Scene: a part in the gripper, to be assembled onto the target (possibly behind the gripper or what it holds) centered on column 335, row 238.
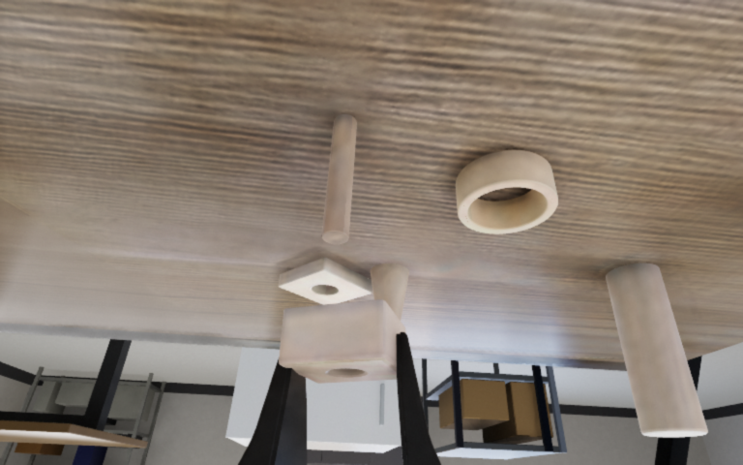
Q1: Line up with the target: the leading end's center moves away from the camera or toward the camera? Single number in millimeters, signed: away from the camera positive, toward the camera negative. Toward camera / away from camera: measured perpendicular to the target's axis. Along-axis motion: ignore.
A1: -6.2
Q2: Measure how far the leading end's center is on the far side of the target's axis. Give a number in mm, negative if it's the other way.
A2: 6.2
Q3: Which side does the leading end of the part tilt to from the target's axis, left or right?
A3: Left
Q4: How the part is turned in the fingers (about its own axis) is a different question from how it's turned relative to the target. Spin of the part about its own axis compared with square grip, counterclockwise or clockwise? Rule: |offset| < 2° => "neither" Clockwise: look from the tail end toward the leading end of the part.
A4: Counterclockwise
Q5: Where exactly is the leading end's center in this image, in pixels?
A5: (348, 319)
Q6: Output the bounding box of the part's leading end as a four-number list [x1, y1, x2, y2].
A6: [282, 298, 406, 335]
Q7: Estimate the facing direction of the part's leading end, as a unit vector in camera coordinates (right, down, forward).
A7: [0.00, -0.87, 0.49]
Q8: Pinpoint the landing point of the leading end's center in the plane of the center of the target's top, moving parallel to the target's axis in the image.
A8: (352, 248)
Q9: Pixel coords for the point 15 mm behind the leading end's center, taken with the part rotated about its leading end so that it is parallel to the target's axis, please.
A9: (345, 369)
